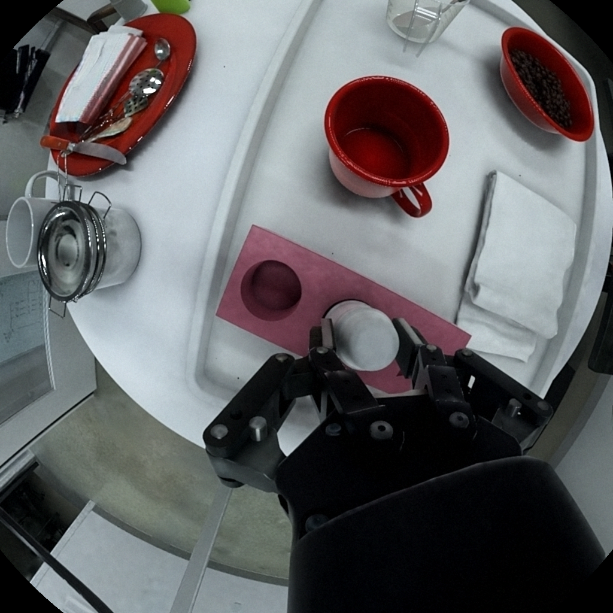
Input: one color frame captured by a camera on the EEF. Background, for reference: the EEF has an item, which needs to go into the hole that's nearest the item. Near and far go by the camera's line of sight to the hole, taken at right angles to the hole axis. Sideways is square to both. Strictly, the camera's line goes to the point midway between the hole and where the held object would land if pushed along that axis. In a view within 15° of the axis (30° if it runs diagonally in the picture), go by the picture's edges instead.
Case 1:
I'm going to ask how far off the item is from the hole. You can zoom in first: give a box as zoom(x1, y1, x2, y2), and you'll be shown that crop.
zoom(290, 260, 430, 400)
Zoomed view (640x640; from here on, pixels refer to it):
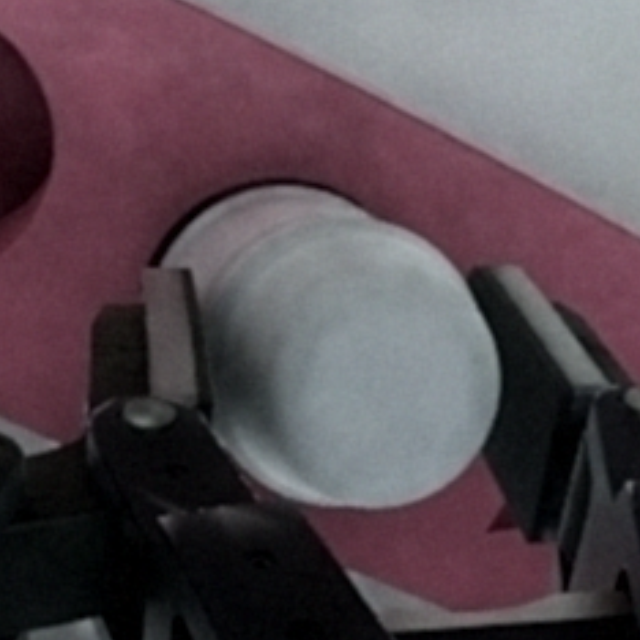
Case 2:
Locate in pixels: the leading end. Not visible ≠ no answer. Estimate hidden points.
[282, 322]
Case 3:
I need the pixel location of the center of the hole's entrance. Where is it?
[276, 315]
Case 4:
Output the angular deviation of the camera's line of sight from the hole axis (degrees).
18.8
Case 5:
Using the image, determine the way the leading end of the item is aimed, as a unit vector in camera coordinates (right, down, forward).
[0.00, -0.02, 1.00]
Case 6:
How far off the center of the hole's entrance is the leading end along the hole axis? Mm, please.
6.2 mm
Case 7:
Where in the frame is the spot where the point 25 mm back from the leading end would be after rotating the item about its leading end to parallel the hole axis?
[301, 374]
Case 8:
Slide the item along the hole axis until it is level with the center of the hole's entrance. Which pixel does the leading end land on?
[278, 311]
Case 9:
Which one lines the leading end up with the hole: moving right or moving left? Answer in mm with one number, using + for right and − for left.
-0.6
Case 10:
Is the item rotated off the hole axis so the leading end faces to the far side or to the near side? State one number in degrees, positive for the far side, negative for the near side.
10.1
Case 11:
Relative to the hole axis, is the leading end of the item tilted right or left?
left
